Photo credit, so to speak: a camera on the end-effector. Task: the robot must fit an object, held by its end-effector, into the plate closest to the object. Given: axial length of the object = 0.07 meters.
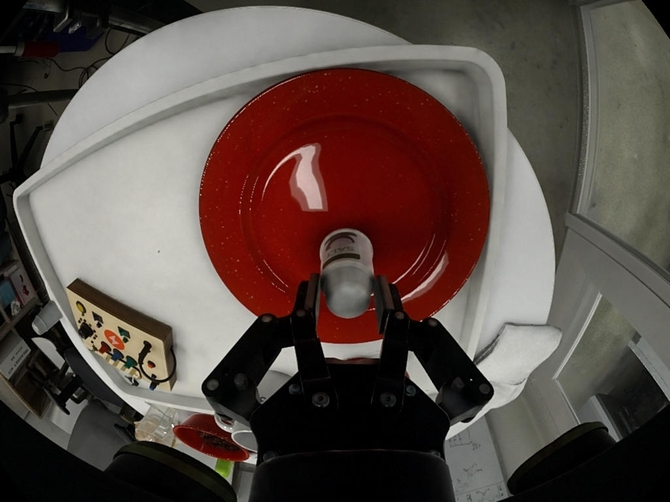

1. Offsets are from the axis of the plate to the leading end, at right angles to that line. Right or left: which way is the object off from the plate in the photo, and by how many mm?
Right, 2.3 mm
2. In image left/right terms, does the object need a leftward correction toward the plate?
Yes
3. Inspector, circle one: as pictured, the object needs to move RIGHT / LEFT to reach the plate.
Left
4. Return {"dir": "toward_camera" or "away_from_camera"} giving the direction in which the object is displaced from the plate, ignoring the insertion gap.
{"dir": "away_from_camera"}
